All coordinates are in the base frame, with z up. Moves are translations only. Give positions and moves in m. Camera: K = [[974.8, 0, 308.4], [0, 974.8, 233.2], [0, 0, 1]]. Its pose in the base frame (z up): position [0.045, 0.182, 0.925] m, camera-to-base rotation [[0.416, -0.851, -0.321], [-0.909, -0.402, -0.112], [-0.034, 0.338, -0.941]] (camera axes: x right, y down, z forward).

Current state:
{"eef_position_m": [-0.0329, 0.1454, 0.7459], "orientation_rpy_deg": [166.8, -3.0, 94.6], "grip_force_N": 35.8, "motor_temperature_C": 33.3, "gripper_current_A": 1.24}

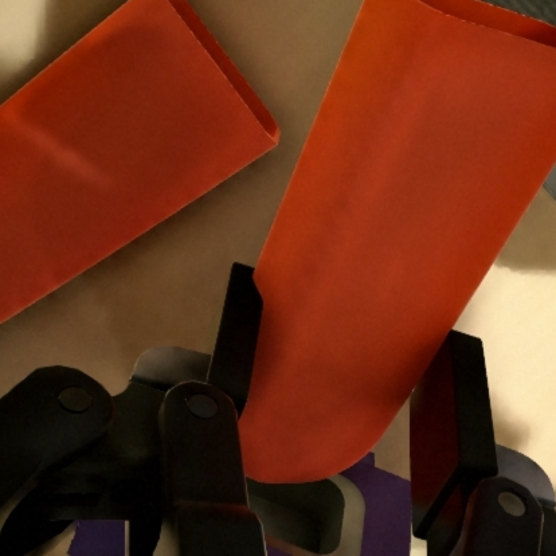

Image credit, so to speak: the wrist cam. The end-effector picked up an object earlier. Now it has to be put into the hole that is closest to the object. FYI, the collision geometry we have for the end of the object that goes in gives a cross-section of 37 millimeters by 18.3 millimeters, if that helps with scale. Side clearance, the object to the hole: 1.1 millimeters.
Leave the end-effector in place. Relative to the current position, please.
[0.0000, 0.0000, 0.0000]
